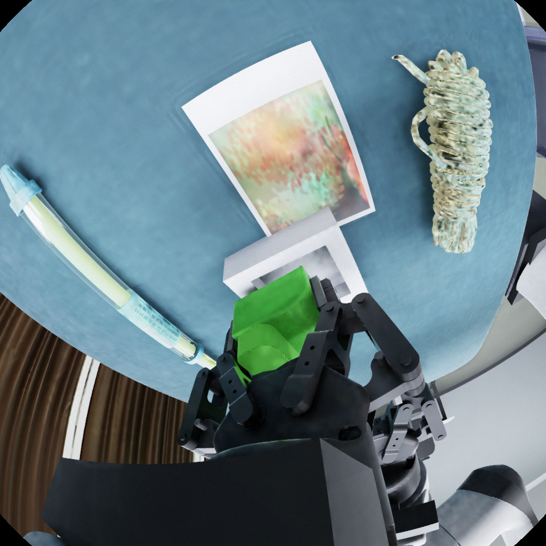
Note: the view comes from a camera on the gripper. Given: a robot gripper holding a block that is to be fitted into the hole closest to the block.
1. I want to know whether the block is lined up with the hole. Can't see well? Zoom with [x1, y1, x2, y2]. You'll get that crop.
[130, 180, 360, 410]
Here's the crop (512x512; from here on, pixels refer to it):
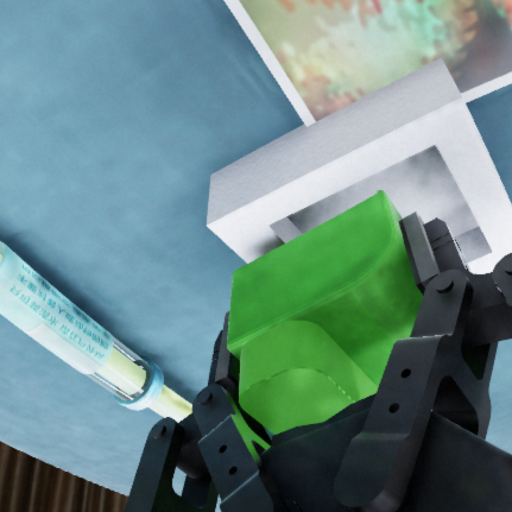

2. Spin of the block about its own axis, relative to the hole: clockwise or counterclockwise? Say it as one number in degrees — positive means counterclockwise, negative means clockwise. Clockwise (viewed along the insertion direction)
1.0

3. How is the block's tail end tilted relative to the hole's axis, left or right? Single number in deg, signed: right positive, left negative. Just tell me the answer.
1.2

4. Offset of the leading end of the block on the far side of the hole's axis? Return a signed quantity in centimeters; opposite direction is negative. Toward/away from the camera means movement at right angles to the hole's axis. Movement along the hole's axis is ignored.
0.73

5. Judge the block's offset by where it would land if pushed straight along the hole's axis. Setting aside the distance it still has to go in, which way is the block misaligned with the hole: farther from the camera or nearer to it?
Farther

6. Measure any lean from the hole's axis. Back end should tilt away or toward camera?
away

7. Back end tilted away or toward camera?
toward

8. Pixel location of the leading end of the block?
(348, 288)

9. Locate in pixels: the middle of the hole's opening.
(388, 240)

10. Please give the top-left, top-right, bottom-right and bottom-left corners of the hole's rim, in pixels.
(267, 225), (435, 144), (492, 252), (352, 311)

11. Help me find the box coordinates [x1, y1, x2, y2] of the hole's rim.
[267, 144, 492, 311]

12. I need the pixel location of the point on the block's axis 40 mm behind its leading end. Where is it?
(362, 368)

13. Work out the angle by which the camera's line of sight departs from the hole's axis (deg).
48.6°

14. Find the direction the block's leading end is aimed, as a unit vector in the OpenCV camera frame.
[-0.06, -0.53, 0.84]

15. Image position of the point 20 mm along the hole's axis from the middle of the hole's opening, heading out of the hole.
(398, 281)

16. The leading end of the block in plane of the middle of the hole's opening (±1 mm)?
no

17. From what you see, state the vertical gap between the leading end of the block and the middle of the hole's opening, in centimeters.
1.35 cm

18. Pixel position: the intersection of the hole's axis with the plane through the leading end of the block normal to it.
(395, 267)

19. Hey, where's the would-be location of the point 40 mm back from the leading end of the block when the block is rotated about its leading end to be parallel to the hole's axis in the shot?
(362, 382)

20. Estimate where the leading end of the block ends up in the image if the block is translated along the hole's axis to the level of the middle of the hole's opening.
(344, 261)
